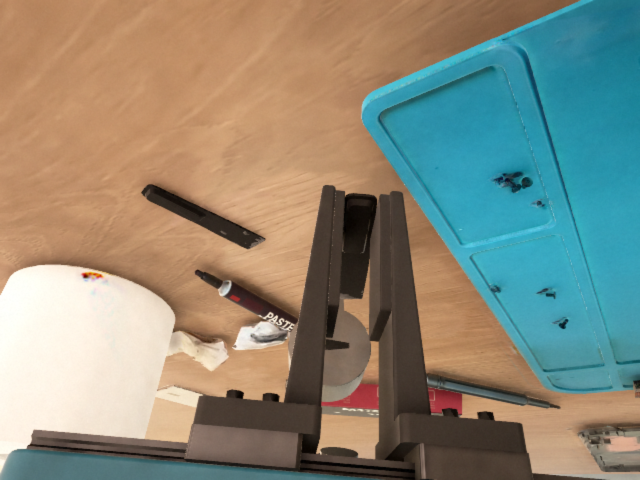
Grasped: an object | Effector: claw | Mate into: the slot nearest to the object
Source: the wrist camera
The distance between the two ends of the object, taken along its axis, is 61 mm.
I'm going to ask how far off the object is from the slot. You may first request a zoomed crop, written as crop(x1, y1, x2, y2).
crop(250, 160, 450, 360)
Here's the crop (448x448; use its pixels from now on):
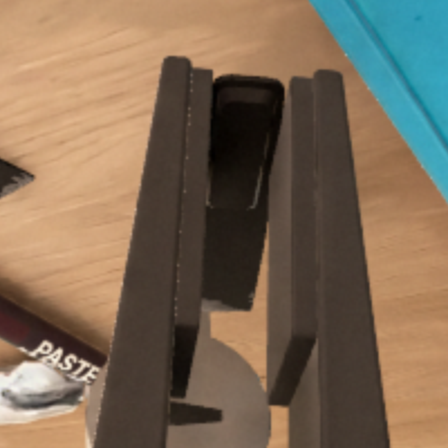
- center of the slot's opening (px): x=178, y=413
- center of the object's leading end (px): x=209, y=311
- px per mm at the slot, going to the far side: 4.7
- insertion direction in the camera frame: [-0.05, 0.56, 0.83]
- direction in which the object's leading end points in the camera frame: [-0.06, 0.63, 0.78]
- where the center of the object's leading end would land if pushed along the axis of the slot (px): x=198, y=370
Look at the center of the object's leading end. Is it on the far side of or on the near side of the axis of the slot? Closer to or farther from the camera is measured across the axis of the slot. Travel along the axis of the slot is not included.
far side
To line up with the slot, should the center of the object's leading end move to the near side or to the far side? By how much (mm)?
10.1 mm to the near side
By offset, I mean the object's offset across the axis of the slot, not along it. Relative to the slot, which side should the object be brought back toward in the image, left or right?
Left
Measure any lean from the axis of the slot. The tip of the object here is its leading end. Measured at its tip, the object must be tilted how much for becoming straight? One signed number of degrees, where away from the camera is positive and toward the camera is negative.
+5°
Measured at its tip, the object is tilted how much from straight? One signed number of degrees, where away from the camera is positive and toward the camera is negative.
-5°
